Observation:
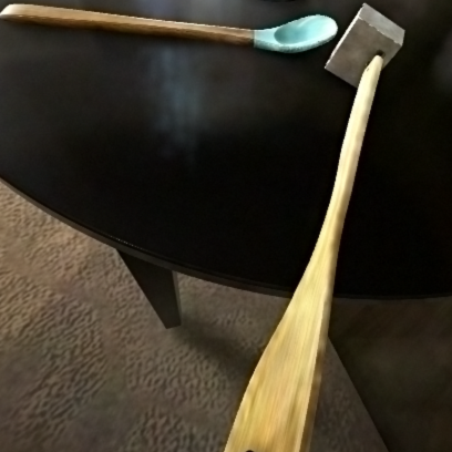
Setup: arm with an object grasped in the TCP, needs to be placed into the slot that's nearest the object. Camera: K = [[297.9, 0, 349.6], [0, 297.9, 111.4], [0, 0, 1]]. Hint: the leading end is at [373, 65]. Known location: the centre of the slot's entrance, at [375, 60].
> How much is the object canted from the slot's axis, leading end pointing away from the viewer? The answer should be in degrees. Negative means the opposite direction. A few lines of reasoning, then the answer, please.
If it were straight, the object would be seen about 33° from end-on
It's seen about 33° from end-on
Its back end leans 33 - 33 = 0°
Final answer: 0

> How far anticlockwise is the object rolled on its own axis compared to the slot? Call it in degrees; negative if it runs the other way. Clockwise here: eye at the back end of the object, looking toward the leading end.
1

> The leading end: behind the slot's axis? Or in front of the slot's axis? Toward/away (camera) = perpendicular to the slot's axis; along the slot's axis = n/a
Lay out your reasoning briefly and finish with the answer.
Leading end at [373, 65], slot at [375, 60]
Gap along the axis ≈ 18.5 mm
Pushed straight in, it lands at [376, 56]
Its miss has a component of 4.3 px toward the viewer
Scale that way ≈ 0.82 px/mm
Offset = 4.3 / 0.82 = 5.2 mm
Final answer: in front

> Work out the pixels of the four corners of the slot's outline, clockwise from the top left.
[378, 48], [386, 53], [372, 71], [364, 66]

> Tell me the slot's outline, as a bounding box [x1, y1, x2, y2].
[364, 48, 386, 71]

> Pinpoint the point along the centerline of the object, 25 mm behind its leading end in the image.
[369, 79]

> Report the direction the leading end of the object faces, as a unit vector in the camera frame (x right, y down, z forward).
[0.20, -0.65, 0.73]

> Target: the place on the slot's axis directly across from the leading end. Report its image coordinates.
[372, 69]
